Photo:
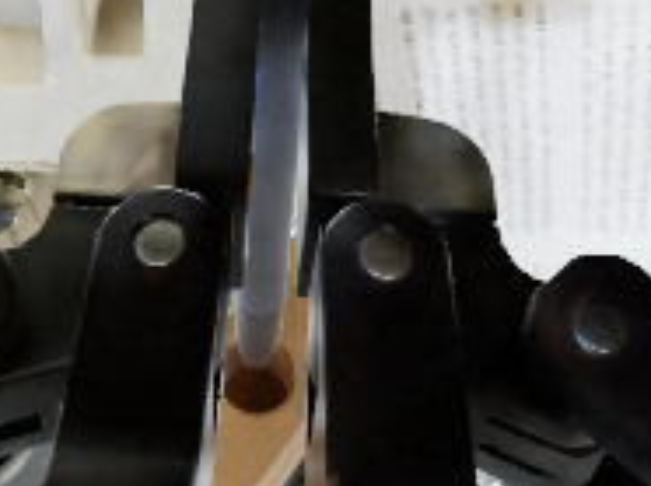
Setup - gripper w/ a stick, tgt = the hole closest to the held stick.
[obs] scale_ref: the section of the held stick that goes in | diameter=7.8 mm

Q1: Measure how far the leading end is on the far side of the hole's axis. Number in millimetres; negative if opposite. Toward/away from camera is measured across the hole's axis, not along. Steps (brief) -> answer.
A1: Leading end at (256, 356), hole at (257, 374)
Gap along the axis ≈ 3.2 mm
Pushed straight in, it lands at (255, 364)
Its miss has a component of 9.1 px away from the camera
Scale that way ≈ 5.9 px/mm
Offset = 9.1 / 5.9 = 1.5 mm
Final answer: 1.5
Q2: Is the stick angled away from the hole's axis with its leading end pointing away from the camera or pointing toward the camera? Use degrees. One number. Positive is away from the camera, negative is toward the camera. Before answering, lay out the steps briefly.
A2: If it were straight, the stick would be seen about 24° from end-on
It's seen about 25° from end-on
Its back end leans 25 - 24 = 1° away from the camera, so its leading end points toward the camera
Final answer: -1
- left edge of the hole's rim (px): (218, 370)
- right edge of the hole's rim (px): (295, 377)
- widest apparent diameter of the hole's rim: 79 px
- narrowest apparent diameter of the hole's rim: 76 px
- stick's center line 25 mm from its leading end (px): (261, 281)
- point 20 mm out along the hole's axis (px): (261, 319)
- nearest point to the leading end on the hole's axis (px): (257, 365)
